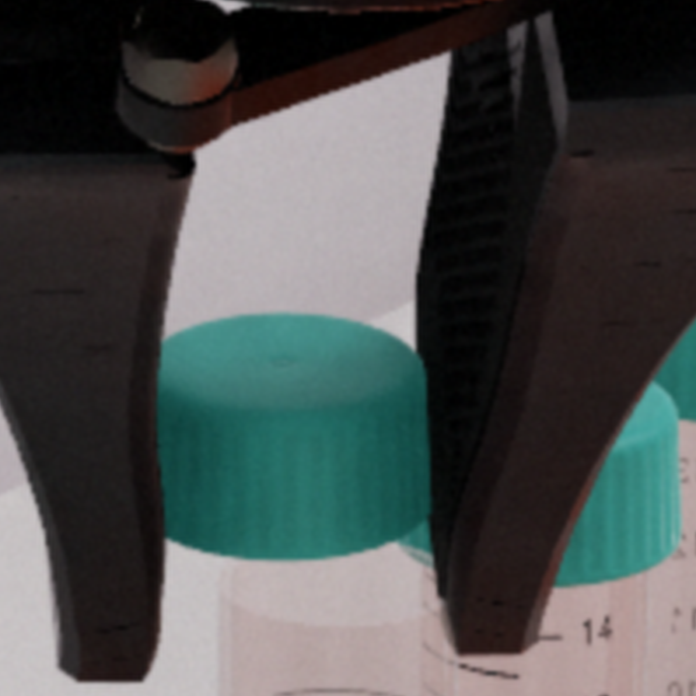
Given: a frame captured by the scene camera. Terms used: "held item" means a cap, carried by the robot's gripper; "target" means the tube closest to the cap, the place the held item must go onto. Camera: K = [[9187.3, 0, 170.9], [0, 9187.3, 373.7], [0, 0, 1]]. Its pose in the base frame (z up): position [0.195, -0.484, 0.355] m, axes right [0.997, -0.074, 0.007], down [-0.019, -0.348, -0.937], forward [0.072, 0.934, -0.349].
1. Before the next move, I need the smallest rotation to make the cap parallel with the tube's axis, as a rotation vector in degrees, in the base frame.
[-2, 1, 0]
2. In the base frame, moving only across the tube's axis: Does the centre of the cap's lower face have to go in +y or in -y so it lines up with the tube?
-y
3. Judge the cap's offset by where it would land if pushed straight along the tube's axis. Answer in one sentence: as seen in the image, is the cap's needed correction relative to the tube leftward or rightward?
Its needed correction is rightward.
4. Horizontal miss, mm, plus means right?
-4.0 mm
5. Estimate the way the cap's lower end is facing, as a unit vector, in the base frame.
[0.01, 0.04, -1.00]
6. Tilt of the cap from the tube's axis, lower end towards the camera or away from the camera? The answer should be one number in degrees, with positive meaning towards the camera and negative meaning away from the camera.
-2
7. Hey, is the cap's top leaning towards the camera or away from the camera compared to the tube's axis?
Towards
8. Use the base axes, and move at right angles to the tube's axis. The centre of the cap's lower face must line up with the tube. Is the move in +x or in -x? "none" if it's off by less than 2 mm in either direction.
+x
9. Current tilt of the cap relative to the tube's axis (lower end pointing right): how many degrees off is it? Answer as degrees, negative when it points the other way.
1
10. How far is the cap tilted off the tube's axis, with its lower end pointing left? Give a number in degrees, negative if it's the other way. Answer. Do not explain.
-1
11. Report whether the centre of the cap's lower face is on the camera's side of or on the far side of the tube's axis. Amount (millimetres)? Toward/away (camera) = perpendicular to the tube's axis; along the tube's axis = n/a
7.4 mm to the far side
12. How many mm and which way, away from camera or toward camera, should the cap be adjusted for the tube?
7.4 mm toward the camera.
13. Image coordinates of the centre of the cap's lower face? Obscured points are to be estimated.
(282, 502)
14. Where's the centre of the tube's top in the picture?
(338, 581)
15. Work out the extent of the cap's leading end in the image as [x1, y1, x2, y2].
[131, 443, 433, 562]
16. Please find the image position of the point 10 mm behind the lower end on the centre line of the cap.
(282, 370)
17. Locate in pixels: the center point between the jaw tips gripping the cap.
(284, 560)
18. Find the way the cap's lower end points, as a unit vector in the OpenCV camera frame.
[0.00, 0.92, 0.38]
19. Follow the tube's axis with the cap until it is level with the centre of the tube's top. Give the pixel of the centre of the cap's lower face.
(282, 541)
